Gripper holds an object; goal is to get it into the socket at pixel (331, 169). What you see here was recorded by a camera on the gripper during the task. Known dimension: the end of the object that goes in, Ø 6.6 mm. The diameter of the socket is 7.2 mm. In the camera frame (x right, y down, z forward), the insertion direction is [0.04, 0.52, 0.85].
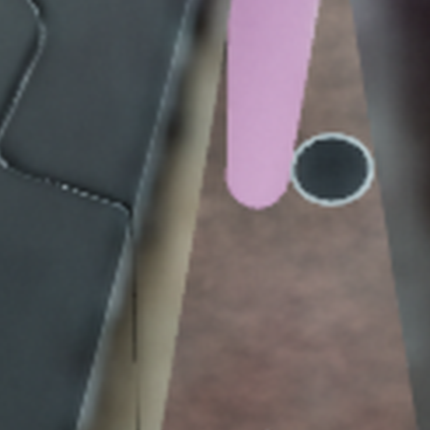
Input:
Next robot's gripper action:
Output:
Tilt the object's back end 6 degrees to the left and 2 degrees away from the viewer, pivoting on its leading end. Shift the object 7 mm to the right and 9 mm away from the viewer. Then push it straight in.
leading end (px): [256, 183]
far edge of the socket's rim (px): [329, 137]
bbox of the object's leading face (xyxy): [226, 157, 287, 210]
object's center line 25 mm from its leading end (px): [271, 24]
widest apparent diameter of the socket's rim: 75 px
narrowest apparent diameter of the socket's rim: 63 px
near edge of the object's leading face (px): [258, 211]
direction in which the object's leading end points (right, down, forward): [-0.06, 0.49, 0.87]
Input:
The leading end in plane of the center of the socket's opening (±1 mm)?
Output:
no
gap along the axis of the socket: 13 mm
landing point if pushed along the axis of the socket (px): [264, 254]
